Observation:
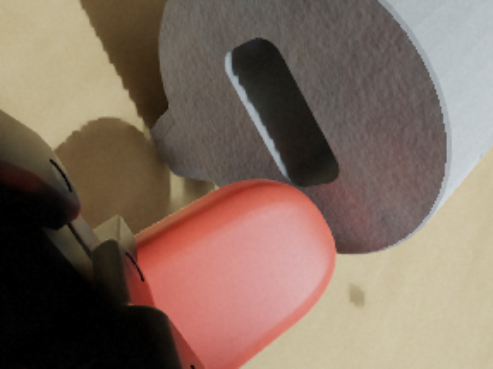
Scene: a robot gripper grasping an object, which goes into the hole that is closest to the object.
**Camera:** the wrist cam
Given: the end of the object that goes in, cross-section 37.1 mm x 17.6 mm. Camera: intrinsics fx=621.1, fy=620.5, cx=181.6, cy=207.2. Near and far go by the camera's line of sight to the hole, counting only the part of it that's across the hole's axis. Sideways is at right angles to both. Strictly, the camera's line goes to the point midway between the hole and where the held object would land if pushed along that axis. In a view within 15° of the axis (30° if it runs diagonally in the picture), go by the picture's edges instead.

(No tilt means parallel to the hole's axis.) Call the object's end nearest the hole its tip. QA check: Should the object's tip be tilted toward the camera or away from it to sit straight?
The tip should be tilted 23° away from the camera.

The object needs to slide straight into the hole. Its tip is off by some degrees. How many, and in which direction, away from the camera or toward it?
23 degrees, toward the camera.

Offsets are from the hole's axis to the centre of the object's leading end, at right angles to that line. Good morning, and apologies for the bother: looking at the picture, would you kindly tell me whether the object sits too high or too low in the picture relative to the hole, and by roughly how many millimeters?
Too low, by 23 mm

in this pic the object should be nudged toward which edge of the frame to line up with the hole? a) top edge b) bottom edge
a
